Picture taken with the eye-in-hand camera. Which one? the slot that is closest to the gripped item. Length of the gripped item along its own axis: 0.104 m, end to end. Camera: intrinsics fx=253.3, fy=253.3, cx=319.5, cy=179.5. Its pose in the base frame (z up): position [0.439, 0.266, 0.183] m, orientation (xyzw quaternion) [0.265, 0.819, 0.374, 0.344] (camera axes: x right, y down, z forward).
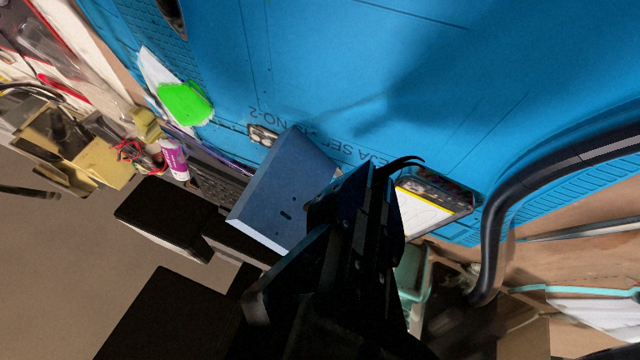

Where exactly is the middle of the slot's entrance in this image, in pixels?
(285, 215)
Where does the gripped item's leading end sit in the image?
(304, 209)
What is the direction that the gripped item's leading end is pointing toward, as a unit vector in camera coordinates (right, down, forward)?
[-0.64, 0.36, 0.68]
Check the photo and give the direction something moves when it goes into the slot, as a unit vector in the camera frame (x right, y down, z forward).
[-0.62, 0.18, 0.76]
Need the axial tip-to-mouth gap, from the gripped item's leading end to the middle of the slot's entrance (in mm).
26.8 mm
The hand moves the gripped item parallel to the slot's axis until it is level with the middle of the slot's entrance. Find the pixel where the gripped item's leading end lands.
(287, 212)
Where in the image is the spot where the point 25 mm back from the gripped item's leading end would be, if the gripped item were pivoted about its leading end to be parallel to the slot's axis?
(323, 207)
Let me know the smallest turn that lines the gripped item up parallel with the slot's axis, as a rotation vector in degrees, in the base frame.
[0, 11, -4]
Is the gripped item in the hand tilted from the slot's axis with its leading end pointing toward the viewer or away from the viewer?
Toward
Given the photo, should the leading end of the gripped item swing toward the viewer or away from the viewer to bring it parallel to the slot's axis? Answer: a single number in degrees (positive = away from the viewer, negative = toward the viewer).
4
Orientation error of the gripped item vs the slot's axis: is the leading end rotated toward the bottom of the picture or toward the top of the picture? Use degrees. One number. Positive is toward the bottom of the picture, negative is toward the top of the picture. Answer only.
11
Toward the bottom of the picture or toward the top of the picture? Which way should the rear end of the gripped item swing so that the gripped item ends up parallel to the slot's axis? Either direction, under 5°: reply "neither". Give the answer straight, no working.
Down
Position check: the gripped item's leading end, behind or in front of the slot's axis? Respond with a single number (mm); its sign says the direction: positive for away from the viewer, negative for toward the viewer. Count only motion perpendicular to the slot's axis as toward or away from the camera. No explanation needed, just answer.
2.6
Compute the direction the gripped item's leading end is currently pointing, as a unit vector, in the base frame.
[0.98, 0.06, 0.19]
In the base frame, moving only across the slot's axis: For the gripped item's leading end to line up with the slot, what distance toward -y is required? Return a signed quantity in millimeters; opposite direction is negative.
0.4
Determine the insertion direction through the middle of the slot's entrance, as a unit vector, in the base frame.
[1.00, 0.00, 0.00]
